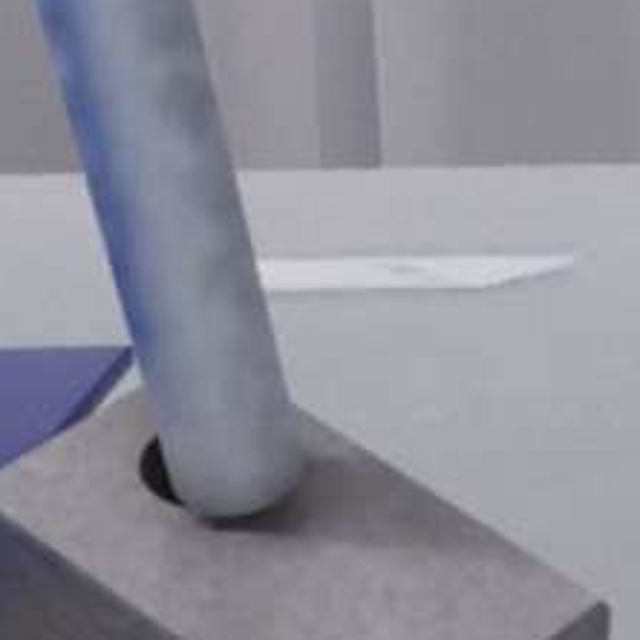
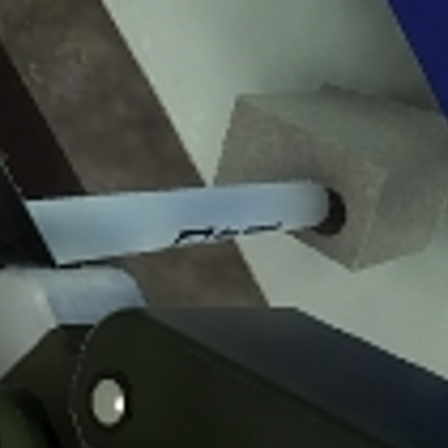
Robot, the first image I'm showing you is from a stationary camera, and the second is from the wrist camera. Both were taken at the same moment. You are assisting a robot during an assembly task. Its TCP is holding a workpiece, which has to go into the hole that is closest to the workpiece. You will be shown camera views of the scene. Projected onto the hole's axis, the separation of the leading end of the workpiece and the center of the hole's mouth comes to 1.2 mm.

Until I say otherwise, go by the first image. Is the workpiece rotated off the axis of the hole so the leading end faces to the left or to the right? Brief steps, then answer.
Leading end at x=239, y=476
30 mm back along its center line: x=157, y=163
If it were straight, that would be at x=219, y=155
The difference has a component of 62.5 px to the left
At about 14.26 px/mm, that's 62.5 / 14.26 = 4.4 mm
Its back end leans asin(4.4 / 30) = 8° that way, so its leading end points to the right
So: right
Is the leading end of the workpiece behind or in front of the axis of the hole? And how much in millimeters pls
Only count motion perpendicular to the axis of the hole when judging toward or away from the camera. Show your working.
The first image: leading end at x=239, y=476, hole at x=211, y=462
The second image: leading end at x=311, y=203, hole at x=326, y=212
Let g be the gap along the axis, d the offset away from the first image's camera, and s the offset to the right in the first image
s ≈ 2.0 mm
In the first image it looks -1.2 mm out along the axis: 0.76 g + 0.64 d = -1.2
In the second image it looks -2.7 mm across the axis (down is positive): 0.97 d + 0.24 s = -2.7
Solving: g = 1.2 mm, d = -3.3 mm
So: 3.3 mm in front
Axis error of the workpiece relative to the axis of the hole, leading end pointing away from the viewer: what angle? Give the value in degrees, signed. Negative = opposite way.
0
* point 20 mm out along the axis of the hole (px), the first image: x=197, y=256
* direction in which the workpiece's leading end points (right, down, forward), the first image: [0.11, 0.74, 0.66]
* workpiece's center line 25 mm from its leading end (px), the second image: x=255, y=209
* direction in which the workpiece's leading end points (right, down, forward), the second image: [0.66, -0.10, 0.74]
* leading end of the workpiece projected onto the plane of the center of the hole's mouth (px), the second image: x=313, y=202
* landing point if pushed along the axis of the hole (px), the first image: x=239, y=488
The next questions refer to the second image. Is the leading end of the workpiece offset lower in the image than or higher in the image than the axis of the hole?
higher
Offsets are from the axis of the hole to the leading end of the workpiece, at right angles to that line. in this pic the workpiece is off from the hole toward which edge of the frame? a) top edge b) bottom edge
a
